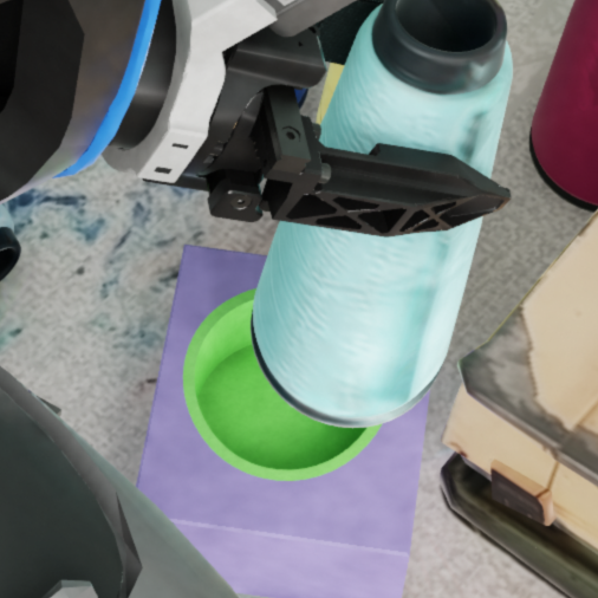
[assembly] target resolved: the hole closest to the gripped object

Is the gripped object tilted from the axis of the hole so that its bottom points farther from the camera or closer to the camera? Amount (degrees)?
2° closer

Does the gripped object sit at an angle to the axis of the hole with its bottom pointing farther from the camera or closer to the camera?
closer

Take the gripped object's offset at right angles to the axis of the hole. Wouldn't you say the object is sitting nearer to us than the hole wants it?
Yes

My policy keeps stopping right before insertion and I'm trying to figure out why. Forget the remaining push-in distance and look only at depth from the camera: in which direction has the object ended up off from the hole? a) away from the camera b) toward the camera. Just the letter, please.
b

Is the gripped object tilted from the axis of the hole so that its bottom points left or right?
left

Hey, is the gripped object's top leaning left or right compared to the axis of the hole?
right

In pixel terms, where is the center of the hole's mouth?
(289, 380)

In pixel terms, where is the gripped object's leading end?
(348, 336)

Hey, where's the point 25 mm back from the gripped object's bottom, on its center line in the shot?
(361, 295)

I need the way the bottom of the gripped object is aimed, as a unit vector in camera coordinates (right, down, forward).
[-0.14, 0.54, 0.83]

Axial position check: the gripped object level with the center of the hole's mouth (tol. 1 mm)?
no

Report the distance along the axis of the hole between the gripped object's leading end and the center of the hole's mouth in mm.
61.5 mm

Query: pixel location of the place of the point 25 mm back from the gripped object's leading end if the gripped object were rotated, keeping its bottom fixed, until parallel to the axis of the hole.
(353, 296)

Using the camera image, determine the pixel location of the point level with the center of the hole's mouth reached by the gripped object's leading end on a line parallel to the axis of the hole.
(338, 424)

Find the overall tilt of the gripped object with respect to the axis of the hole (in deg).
7
